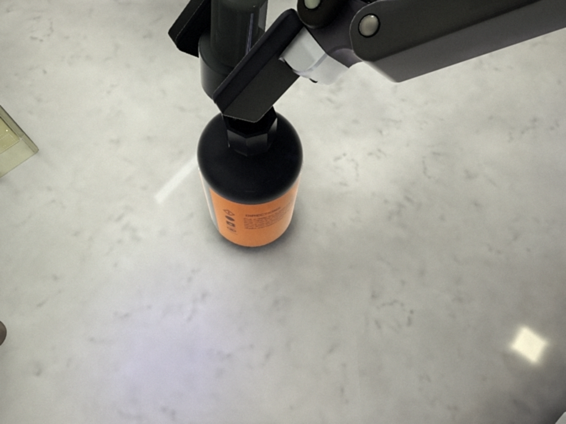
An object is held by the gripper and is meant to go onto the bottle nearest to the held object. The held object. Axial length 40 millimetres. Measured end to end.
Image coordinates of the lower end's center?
[235, 80]
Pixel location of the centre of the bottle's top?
[249, 113]
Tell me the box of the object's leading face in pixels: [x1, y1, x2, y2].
[200, 53, 269, 109]
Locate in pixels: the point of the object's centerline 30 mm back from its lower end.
[238, 16]
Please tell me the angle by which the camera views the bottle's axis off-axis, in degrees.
34°
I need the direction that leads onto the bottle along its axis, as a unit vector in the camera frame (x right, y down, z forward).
[-0.05, 0.35, 0.93]
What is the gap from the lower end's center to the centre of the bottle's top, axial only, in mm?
4.5 mm
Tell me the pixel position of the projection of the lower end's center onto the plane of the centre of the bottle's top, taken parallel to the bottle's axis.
[235, 88]
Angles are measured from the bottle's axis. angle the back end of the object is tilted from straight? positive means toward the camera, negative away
-2°
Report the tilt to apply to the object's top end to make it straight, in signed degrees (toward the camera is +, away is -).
+2°
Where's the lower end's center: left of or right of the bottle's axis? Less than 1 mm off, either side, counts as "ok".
Left
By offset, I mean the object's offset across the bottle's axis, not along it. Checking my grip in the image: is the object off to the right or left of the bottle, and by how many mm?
Left, 4.5 mm
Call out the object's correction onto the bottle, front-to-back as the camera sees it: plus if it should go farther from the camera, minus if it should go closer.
-11.8 mm
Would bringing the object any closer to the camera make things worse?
No
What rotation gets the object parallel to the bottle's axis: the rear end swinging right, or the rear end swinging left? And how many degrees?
Left, 5°
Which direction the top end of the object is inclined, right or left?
It is inclined to the right.
